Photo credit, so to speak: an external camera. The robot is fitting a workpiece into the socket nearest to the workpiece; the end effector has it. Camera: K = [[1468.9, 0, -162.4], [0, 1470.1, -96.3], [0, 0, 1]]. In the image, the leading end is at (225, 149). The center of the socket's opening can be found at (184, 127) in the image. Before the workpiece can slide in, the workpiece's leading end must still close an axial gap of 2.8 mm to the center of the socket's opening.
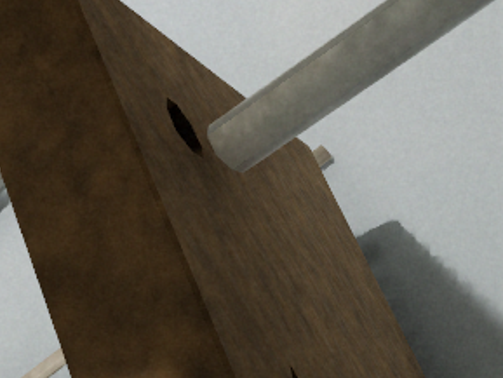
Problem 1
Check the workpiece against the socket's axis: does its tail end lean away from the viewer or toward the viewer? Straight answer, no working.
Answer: Toward
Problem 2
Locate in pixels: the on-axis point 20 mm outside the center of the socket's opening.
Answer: (322, 50)
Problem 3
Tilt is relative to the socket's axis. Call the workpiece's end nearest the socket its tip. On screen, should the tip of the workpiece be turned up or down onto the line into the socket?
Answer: up
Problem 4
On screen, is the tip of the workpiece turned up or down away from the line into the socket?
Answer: down
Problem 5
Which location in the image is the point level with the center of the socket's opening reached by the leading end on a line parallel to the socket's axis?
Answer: (206, 159)
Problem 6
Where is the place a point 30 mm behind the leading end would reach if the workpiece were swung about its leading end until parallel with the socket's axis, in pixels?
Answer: (440, 32)
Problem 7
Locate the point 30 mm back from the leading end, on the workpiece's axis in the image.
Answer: (418, 13)
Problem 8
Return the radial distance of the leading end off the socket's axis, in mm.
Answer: 5 mm
